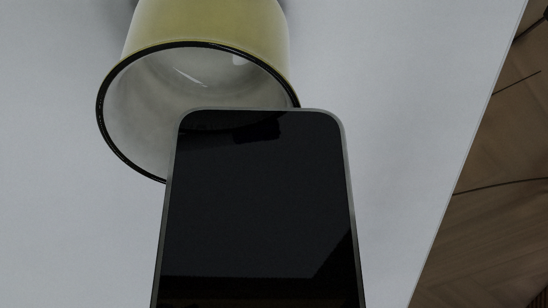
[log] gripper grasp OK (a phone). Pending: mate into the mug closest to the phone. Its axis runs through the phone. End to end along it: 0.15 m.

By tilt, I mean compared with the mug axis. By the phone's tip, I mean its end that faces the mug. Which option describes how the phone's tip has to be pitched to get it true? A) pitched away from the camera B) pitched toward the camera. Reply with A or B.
A
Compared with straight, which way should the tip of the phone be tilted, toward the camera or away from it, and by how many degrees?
Away from the camera, 8°
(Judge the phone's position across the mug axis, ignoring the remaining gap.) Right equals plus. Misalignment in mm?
27 mm
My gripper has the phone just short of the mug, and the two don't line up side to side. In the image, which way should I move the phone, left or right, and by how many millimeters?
Left, 27 mm
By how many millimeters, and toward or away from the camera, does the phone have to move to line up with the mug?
14 mm away from the camera.
